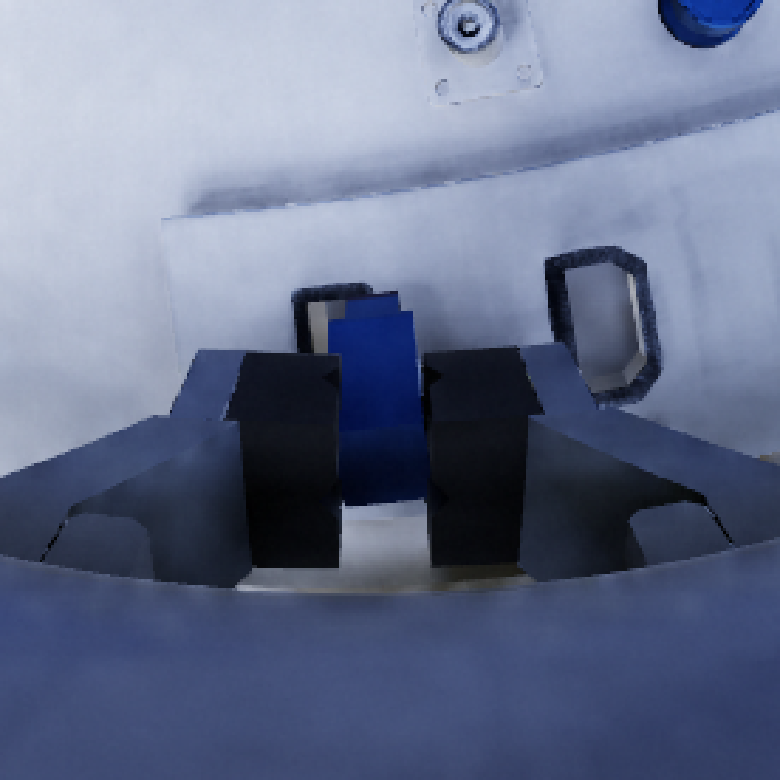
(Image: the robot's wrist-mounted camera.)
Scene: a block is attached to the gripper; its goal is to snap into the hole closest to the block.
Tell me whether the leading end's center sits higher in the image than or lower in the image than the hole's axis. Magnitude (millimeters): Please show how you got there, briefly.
Leading end at (382, 357), hole at (341, 365)
Gap along the axis ≈ 10.8 mm
Pushed straight in, it lands at (396, 341)
Its miss has a component of 25.5 px toward the top of the picture
Scale that way ≈ 6.66 px/mm
Offset = 25.5 / 6.66 = 3.8 mm
Final answer: 3.8 mm higher
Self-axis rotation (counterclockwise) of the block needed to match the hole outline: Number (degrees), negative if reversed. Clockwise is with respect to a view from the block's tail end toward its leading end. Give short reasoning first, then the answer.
Across its leading end, its midline runs from (356, 360) to (408, 353)
Matched to the hole, that would run from (356, 360) to (407, 353)
So it's rolled about 2° clockwise
Final answer: 2
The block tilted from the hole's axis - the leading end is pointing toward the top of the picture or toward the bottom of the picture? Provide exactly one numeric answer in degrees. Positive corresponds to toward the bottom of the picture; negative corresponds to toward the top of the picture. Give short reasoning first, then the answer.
Leading end at (382, 357)
20 mm back along its center line: (383, 435)
If it were straight, that would be at (346, 394)
The difference has a component of 41.2 px toward the bottom of the picture
At about 8.65 px/mm, that's 41.2 / 8.65 = 4.8 mm
Its tail end leans asin(4.8 / 20) = 14° that way, so its leading end points toward the top of the picture
Final answer: -14
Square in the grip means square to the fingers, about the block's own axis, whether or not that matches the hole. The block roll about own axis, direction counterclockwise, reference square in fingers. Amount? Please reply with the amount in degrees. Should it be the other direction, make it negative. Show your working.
Across its leading end, its midline runs from (356, 360) to (408, 353)
Square in the fingers, that would run from (356, 357) to (408, 356)
So it's rolled about 7° counterclockwise
Final answer: 7
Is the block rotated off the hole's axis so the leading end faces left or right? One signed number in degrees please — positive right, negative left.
-11
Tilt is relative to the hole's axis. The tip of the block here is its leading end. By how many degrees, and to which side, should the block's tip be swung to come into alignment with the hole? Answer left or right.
11 degrees, right
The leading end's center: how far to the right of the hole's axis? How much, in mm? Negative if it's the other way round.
7.9
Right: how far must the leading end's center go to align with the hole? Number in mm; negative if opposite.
-7.9
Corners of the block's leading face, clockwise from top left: (346, 296), (398, 290), (417, 412), (366, 418)
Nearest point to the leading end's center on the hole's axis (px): (321, 381)
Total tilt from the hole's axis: 17°
